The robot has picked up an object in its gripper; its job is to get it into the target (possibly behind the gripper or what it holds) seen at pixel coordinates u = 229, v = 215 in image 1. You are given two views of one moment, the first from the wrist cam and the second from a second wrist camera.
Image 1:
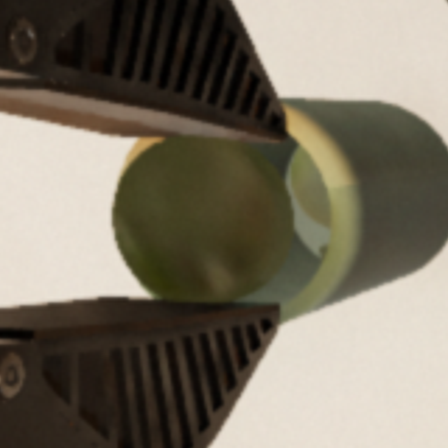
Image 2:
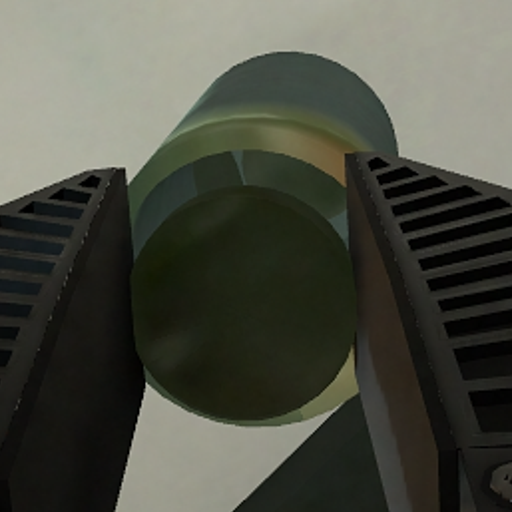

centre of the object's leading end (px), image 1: [215, 218]
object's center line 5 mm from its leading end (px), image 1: [198, 220]
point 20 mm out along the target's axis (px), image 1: [166, 226]
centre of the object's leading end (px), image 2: [247, 293]
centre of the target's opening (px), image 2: [251, 282]
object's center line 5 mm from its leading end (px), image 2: [242, 306]
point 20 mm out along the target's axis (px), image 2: [231, 348]
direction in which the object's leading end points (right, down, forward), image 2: [0.10, -0.15, 0.98]
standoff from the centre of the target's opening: 4 mm
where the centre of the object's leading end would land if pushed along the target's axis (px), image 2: [251, 281]
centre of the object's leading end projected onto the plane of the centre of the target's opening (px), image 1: [228, 215]

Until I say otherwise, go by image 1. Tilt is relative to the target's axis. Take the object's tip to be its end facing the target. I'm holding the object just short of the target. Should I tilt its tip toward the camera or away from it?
Away from the camera.

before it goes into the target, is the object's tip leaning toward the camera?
yes

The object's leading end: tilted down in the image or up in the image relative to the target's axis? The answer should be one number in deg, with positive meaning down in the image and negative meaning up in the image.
0

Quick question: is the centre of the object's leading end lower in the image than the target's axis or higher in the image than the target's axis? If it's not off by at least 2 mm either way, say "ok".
ok
